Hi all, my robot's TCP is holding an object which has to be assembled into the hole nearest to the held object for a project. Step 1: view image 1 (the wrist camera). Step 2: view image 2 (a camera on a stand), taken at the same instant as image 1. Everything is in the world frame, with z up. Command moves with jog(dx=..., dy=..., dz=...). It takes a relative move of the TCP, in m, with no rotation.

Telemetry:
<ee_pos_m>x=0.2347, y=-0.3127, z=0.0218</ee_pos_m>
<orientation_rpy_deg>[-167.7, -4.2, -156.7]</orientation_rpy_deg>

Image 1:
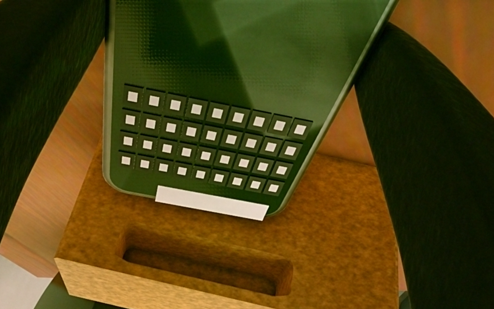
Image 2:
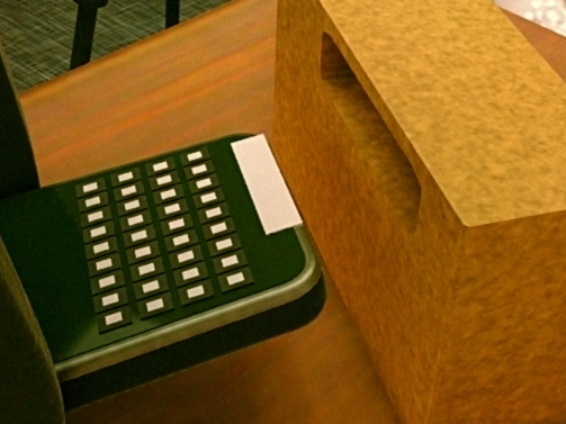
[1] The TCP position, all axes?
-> x=0.2347, y=-0.3127, z=0.0218
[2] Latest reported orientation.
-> [-167.7, -4.2, -156.7]
